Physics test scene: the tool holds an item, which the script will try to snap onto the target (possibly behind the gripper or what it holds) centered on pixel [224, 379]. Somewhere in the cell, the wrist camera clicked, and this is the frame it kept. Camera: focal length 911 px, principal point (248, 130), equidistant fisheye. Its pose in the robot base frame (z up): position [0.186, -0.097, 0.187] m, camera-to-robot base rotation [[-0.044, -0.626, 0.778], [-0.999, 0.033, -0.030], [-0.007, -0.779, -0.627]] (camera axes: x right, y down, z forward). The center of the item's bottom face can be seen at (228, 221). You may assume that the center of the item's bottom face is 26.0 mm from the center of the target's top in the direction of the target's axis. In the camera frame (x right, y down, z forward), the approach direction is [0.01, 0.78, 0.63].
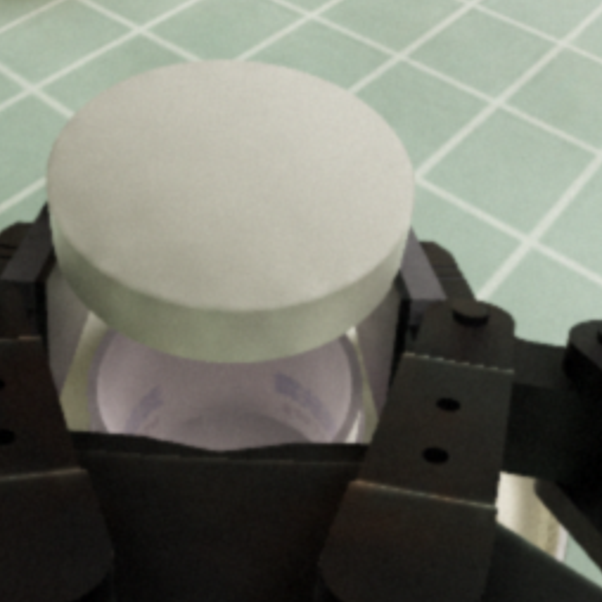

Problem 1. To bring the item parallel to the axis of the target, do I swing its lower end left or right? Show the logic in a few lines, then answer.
Lower end at (228, 221)
10 mm back along its center line: (231, 171)
If it were straight, that would be at (227, 171)
The difference has a component of 4.0 px right
At about 7.0 px/mm, that's 4.0 / 7.0 = 0.6 mm
Its tail end leans asin(0.6 / 10) = 3° that way, so its lower end points left
=> right
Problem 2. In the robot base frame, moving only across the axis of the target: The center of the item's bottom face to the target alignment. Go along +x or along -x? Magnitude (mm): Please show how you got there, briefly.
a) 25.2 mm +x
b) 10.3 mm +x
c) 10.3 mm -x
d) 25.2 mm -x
Move right ≈ -1.7 mm, along [0.00, -1.00, 0.00]
Move to the far side ≈ -10.3 mm, along [1.00, 0.00, 0.00]
x: -1.7 × 0.0 + -10.3 × 1.0 = -10.3 mm
=> c
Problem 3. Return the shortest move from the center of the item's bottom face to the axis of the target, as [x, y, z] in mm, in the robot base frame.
[-10.3, 1.7, 0.0]
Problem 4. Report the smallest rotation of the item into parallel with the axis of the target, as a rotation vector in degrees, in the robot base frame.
[-3, 0, 0]
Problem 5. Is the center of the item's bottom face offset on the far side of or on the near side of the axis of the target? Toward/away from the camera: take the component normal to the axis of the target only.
far side
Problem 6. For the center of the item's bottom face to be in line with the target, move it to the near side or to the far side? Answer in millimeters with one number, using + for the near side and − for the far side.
10.3
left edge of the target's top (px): (85, 382)
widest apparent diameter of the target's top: 276 px
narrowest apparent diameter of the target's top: 223 px
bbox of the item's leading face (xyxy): [53, 113, 402, 363]
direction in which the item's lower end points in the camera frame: [-0.05, 0.77, 0.63]
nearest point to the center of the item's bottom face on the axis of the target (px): (219, 272)
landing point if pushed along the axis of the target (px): (232, 329)
